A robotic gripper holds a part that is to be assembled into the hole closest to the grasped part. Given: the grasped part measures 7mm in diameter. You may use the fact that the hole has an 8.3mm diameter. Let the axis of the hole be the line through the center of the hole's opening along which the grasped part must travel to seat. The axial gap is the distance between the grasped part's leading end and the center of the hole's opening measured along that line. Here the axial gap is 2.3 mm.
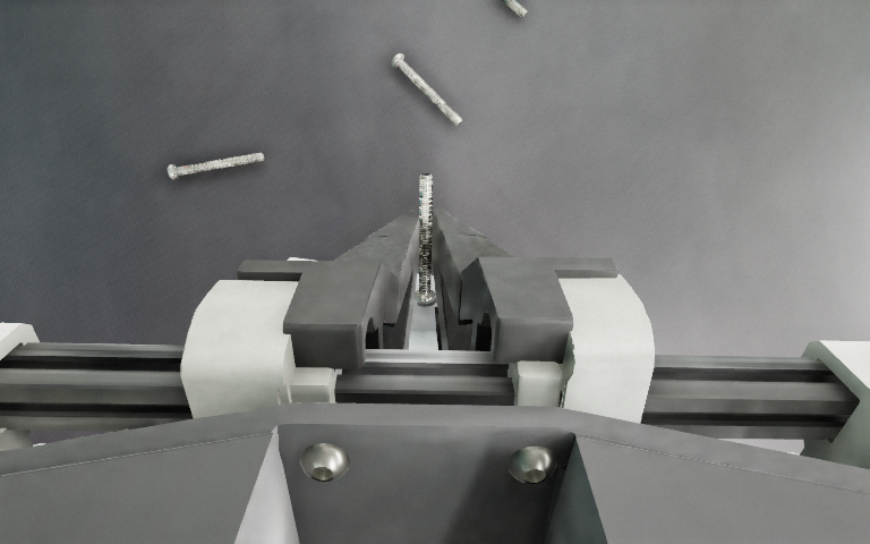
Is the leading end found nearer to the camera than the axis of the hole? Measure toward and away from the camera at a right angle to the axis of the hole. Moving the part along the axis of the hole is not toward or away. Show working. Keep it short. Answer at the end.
Leading end at (424, 300), hole at (424, 300)
Gap along the axis ≈ 2.3 mm
Pushed straight in, it lands at (424, 306)
Its miss has a component of 6.2 px nearer to the camera
Scale that way ≈ 1.58 px/mm
Offset = 6.2 / 1.58 = 3.9 mm
=> Yes

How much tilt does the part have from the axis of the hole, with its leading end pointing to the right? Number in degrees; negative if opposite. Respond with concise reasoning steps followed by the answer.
Leading end at (424, 300)
30 mm back along its center line: (425, 215)
If it were straight, that would be at (425, 215)
The difference has a component of 0.3 px to the right
At about 3.31 px/mm, that's 0.3 / 3.31 = 0.1 mm
Its rear end leans asin(0.1 / 30) = 0° that way
=> 0

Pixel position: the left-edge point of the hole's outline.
(412, 300)

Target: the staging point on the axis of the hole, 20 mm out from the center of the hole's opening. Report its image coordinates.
(425, 247)

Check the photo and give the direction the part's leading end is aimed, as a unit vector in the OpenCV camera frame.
[-0.02, 0.89, 0.46]
